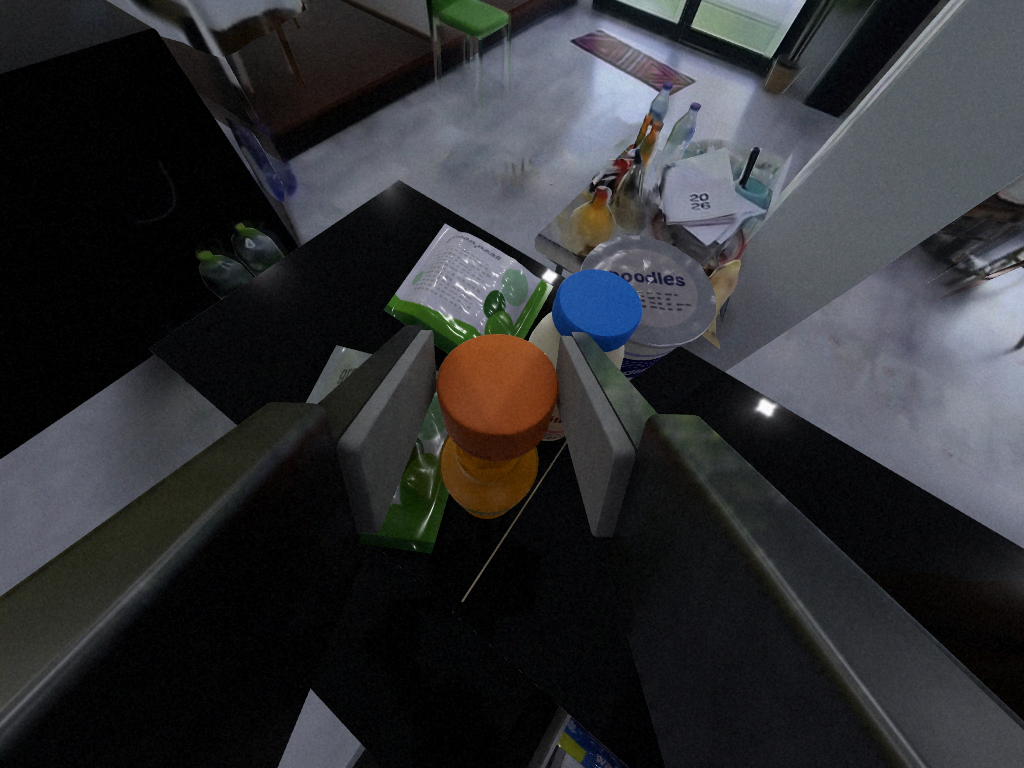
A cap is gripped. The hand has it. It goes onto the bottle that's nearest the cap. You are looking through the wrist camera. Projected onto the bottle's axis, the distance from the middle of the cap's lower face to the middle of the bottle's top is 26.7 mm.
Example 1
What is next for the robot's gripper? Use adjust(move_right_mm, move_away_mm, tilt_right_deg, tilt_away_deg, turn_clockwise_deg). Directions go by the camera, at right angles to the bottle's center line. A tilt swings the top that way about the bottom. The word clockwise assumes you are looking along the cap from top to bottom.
adjust(-1.5, -2.0, 1, -8, 0)

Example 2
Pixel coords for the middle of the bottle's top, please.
x=490, y=438

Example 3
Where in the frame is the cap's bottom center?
x=497, y=410

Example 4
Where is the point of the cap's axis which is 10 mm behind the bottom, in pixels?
x=497, y=393

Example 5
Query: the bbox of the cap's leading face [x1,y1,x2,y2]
[443, 366, 550, 462]

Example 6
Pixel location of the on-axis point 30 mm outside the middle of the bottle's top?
x=491, y=412

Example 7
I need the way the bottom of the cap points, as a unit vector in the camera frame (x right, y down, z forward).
[-0.06, 0.53, 0.84]

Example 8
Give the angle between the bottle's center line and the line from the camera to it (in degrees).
14.7

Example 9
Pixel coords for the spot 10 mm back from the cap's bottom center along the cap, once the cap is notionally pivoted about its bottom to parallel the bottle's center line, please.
x=498, y=397

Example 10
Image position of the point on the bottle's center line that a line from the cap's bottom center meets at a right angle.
x=491, y=416

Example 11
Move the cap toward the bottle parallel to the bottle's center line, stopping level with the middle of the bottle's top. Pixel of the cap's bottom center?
x=494, y=433
